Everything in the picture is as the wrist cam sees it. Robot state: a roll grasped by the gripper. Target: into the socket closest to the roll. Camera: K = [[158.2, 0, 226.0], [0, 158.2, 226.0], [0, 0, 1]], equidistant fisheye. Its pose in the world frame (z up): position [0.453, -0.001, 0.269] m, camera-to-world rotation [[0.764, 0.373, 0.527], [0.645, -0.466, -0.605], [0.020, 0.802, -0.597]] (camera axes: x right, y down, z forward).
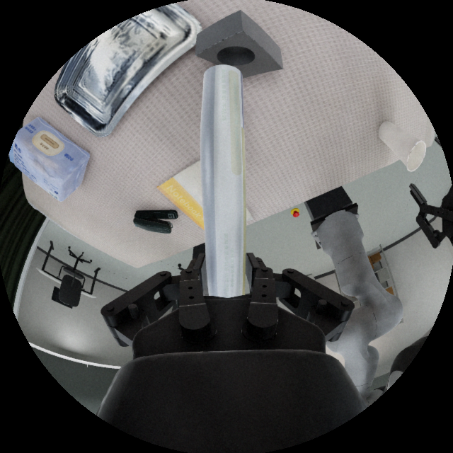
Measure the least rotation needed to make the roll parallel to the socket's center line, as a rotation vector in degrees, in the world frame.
[9, 8, 0]
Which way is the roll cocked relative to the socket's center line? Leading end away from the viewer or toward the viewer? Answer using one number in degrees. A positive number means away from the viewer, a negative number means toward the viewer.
12
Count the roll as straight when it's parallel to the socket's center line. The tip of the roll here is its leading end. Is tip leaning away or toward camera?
away
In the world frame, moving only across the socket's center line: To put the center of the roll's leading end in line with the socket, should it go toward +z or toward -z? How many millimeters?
Unclear from this view: probably between 2.0 mm -z and 8.0 mm +z. A closer look or another angle would help.
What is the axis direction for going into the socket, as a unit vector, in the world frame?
[-0.56, 0.66, -0.50]
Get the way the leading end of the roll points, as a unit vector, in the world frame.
[-0.48, 0.56, -0.67]
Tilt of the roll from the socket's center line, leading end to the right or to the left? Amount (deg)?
left, 1°
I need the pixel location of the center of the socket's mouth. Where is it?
(236, 56)
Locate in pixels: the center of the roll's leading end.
(222, 75)
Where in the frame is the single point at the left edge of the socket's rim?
(216, 57)
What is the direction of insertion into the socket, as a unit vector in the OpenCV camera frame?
[-0.01, -0.92, -0.40]
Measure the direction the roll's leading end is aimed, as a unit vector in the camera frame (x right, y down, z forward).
[-0.02, -0.98, -0.19]
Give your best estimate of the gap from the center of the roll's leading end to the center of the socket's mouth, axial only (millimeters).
28.0 mm
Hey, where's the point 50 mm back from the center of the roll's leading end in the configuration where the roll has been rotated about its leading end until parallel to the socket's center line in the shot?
(223, 117)
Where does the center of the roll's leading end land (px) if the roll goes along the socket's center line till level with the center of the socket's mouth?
(222, 56)
